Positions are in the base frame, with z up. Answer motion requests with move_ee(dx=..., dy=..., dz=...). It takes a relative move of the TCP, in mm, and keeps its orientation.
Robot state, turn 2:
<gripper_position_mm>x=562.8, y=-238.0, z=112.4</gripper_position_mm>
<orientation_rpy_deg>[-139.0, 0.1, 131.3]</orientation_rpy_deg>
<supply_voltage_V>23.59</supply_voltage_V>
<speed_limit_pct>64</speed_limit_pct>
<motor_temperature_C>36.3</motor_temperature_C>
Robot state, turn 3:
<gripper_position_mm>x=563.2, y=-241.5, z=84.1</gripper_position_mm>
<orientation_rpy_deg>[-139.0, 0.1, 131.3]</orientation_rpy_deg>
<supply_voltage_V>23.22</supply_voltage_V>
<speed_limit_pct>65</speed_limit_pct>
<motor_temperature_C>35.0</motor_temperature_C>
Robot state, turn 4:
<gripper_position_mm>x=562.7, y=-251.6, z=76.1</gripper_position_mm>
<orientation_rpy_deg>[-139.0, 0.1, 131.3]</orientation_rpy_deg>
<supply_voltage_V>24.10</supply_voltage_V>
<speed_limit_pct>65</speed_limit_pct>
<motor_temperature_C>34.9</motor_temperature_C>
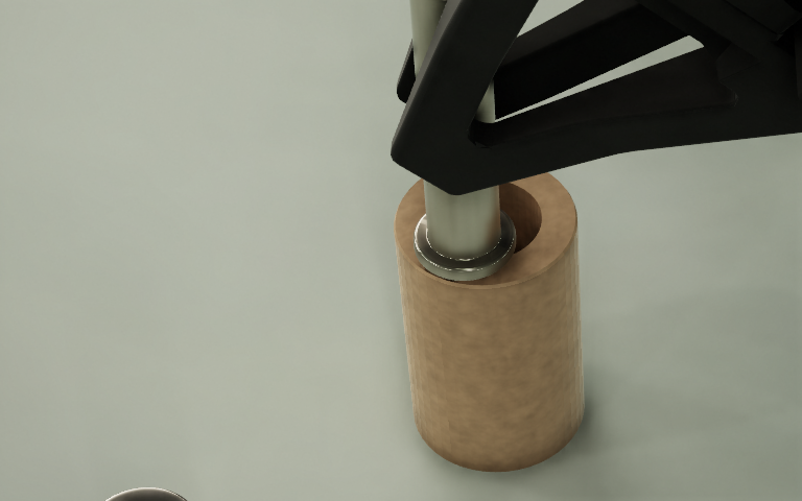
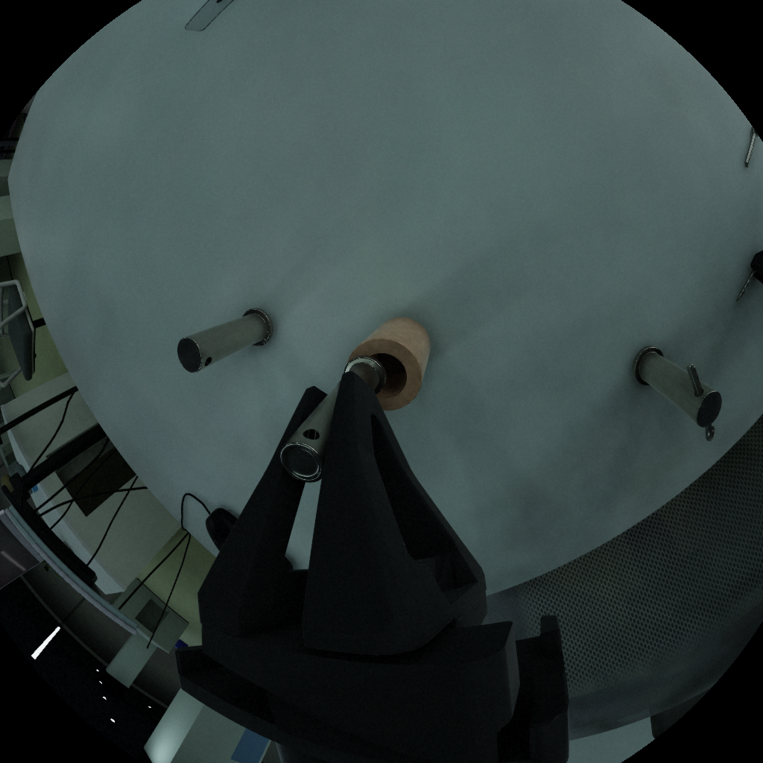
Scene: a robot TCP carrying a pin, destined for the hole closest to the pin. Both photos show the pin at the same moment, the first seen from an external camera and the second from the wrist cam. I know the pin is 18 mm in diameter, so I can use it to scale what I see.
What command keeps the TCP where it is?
move_ee(dx=0.0, dy=0.0, dz=0.0)
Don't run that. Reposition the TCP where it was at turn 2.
move_ee(dx=0.1, dy=13.6, dz=36.3)
